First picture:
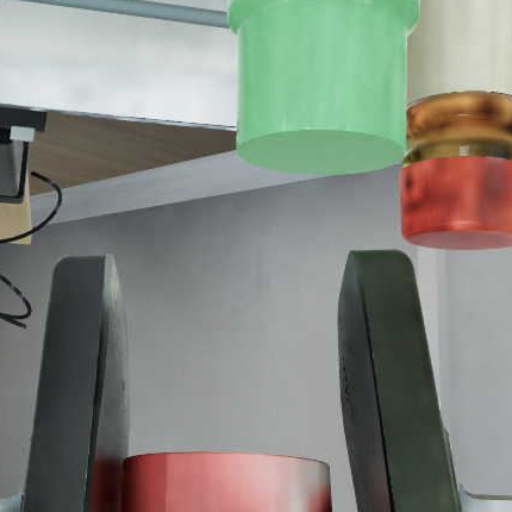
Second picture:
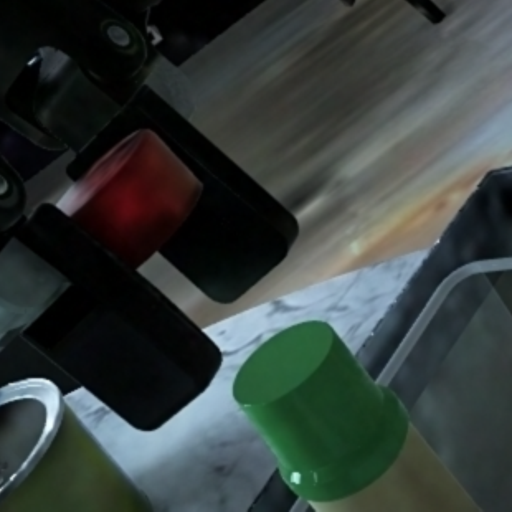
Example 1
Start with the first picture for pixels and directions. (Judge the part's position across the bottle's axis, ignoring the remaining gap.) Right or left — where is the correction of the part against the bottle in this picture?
Right

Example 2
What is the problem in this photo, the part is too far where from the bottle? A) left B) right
A

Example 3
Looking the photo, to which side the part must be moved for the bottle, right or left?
Right

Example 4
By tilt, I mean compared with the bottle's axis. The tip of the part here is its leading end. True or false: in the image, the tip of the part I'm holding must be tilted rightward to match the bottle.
True

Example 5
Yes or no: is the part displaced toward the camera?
No

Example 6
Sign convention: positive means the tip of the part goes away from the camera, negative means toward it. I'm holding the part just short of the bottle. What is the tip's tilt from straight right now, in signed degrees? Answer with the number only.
11

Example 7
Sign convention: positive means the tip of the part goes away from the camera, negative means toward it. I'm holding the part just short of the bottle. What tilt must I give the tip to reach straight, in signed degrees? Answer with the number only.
-11
